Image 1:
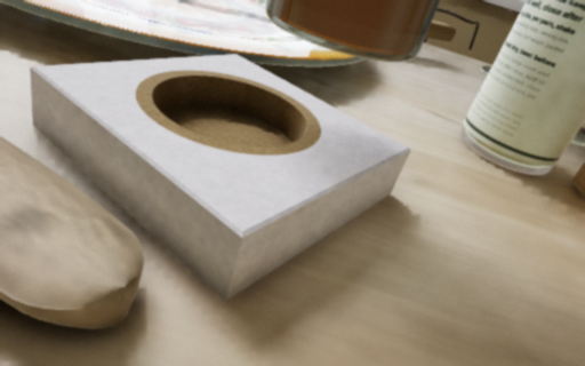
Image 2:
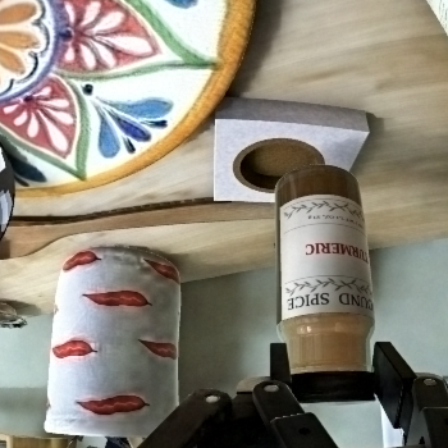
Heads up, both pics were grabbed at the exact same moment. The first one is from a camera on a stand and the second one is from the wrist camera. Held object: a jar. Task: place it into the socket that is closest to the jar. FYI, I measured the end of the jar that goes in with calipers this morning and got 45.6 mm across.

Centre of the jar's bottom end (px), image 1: (340, 36)
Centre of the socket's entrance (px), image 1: (233, 106)
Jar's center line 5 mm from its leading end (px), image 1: (345, 19)
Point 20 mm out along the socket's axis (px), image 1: (246, 42)
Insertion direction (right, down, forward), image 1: [-0.26, 0.82, 0.51]
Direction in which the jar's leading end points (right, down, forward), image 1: [-0.24, 0.83, 0.50]
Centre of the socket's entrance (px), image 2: (278, 168)
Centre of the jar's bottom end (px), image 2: (317, 187)
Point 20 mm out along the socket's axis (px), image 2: (280, 195)
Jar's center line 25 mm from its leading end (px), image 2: (320, 227)
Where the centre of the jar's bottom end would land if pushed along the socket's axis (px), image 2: (313, 149)
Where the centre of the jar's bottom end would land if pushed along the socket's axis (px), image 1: (313, 120)
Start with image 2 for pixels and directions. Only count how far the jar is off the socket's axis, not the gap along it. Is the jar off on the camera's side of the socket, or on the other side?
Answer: the camera's side
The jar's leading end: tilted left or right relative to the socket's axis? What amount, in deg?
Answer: 1° right
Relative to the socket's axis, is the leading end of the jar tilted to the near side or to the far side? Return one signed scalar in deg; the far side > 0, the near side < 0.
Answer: 0
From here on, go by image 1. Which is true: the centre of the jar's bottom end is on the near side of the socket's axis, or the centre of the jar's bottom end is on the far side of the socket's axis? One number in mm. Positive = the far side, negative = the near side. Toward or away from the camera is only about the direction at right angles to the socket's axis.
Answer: 7
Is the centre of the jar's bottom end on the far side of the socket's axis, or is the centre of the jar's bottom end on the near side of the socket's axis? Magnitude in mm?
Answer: 7 mm to the far side
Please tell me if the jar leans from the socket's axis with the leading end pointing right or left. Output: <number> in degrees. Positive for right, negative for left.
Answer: 1
